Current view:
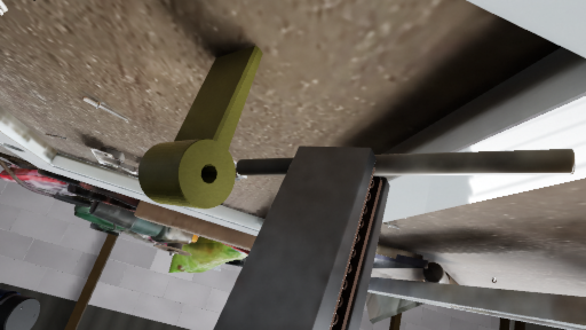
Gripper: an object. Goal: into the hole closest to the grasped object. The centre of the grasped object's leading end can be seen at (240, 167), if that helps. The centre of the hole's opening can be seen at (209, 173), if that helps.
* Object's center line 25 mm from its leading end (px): (304, 166)
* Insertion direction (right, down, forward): [-0.78, 0.01, 0.63]
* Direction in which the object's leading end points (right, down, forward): [-0.85, 0.02, 0.52]
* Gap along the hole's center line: 14.1 mm
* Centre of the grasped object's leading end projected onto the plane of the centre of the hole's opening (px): (214, 167)
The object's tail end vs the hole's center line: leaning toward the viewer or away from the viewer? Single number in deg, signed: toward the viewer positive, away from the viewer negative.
-7.9
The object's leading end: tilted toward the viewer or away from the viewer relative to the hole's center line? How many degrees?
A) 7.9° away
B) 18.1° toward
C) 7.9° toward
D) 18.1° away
C
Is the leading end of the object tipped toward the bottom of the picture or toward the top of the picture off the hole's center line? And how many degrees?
0.6° down
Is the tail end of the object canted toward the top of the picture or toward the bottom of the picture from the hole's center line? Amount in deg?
0.6° up
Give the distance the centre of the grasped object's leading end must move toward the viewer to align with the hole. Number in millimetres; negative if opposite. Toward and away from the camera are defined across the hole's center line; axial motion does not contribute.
2.5
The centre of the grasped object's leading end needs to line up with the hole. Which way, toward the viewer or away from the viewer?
Toward
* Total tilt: 7.9°
